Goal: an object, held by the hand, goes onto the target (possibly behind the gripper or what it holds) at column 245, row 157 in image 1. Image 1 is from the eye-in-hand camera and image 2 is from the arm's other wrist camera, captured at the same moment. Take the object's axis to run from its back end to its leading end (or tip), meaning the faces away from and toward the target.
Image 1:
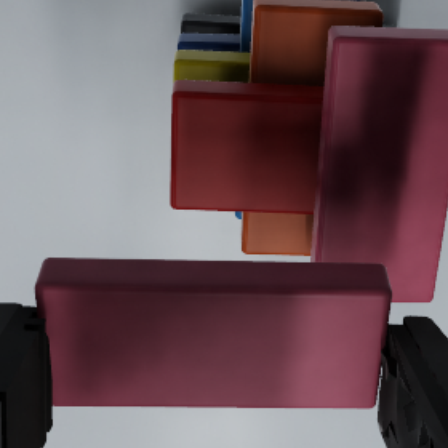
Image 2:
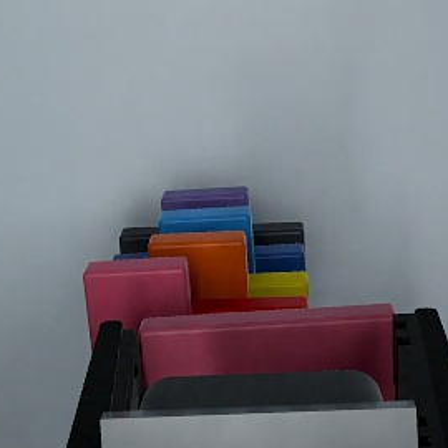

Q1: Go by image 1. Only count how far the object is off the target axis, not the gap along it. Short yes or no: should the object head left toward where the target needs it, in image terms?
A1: No

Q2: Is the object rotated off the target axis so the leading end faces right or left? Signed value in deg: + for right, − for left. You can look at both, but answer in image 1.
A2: 1

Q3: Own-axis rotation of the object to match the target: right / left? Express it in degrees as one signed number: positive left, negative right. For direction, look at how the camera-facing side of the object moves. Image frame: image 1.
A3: -2

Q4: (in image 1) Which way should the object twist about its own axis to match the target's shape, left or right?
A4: right

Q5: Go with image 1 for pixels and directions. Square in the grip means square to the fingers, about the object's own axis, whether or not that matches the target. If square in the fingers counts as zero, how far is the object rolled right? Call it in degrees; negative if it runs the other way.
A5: -1

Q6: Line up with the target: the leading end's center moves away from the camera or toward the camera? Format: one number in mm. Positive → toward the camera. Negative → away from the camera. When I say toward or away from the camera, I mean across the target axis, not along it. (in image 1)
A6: 11.2

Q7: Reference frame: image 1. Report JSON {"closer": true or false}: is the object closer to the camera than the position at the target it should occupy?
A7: {"closer": false}

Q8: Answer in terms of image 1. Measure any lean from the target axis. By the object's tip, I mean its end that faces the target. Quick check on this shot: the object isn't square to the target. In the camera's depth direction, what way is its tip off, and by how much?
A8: Toward the camera, 4°

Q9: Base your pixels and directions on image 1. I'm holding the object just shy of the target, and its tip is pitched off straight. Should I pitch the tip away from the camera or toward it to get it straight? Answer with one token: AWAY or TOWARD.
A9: AWAY

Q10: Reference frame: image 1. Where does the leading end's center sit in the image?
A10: (215, 319)

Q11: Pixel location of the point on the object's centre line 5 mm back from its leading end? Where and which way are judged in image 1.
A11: (214, 343)

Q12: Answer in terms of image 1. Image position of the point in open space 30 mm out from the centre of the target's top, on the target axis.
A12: (252, 256)

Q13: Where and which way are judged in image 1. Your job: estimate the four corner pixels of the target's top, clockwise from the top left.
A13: (170, 90), (326, 98), (313, 217), (167, 212)

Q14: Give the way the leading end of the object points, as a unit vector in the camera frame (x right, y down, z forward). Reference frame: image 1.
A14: [-0.04, -0.53, 0.85]

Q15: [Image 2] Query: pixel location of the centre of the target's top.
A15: (253, 355)

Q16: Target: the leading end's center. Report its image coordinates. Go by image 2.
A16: (270, 363)

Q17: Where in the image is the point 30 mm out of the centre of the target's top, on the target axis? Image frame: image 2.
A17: (249, 433)

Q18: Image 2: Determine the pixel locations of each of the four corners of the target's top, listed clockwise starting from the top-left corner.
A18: (191, 310), (310, 307), (313, 400), (197, 403)

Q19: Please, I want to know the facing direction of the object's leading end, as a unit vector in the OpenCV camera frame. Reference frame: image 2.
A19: [0.04, -0.19, 0.98]

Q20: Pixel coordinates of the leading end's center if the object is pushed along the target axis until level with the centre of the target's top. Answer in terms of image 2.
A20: (271, 301)

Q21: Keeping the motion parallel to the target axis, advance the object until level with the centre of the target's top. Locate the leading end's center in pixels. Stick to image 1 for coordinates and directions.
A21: (215, 222)
